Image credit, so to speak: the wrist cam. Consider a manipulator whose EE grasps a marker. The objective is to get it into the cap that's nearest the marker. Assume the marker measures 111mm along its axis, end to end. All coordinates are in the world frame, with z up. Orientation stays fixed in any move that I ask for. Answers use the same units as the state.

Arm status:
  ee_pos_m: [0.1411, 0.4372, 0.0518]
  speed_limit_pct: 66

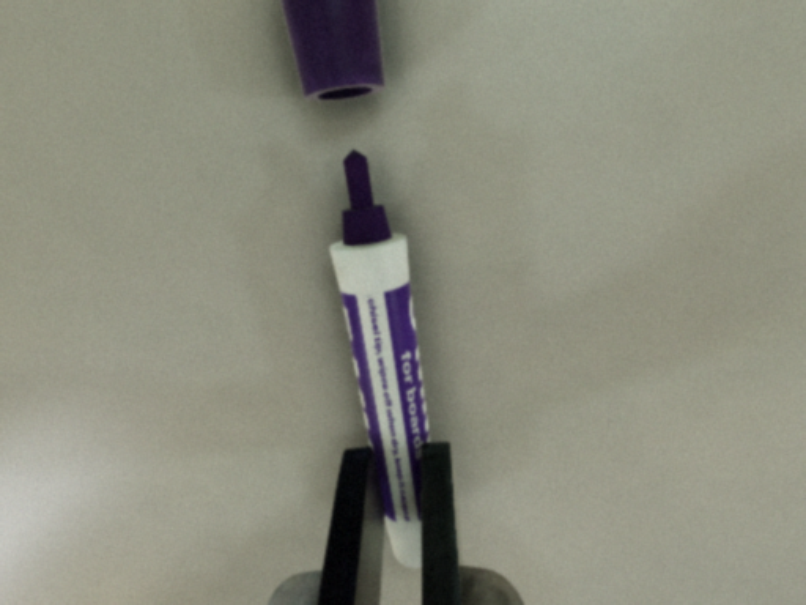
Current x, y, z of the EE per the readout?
[0.1411, 0.4372, 0.0518]

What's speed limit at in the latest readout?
66%
